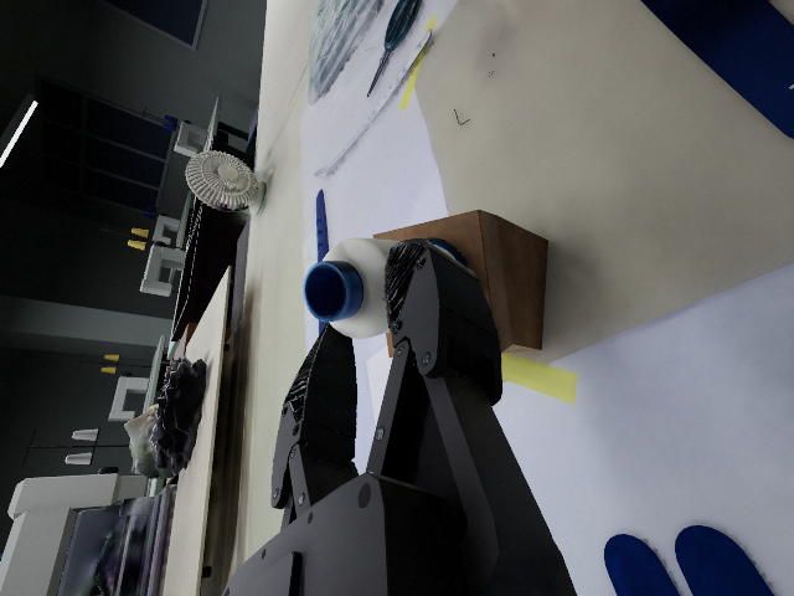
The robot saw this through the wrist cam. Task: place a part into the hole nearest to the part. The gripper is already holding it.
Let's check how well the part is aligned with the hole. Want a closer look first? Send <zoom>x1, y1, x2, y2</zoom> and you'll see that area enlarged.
<zoom>240, 140, 510, 410</zoom>
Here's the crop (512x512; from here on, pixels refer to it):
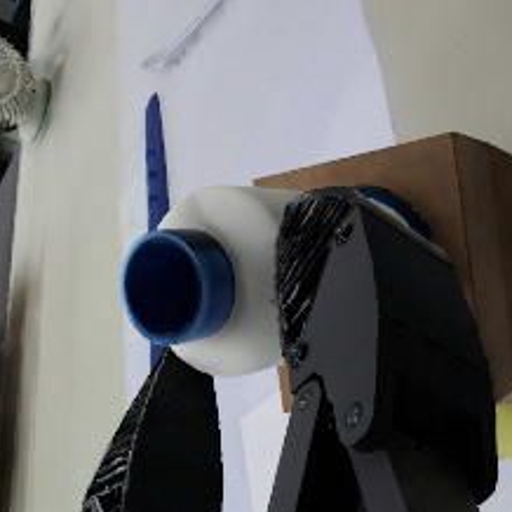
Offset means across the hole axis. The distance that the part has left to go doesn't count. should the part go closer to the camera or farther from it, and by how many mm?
farther from the camera, 2.8 mm
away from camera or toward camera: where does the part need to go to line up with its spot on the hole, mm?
away from camera, 2.8 mm
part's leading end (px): (365,267)
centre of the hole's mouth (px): (361,266)
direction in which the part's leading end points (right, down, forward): [0.53, -0.09, 0.84]
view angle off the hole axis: 26.9°
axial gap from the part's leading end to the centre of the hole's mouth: 2.7 mm
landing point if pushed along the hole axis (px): (368,267)
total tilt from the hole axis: 0.3°
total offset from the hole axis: 2.9 mm
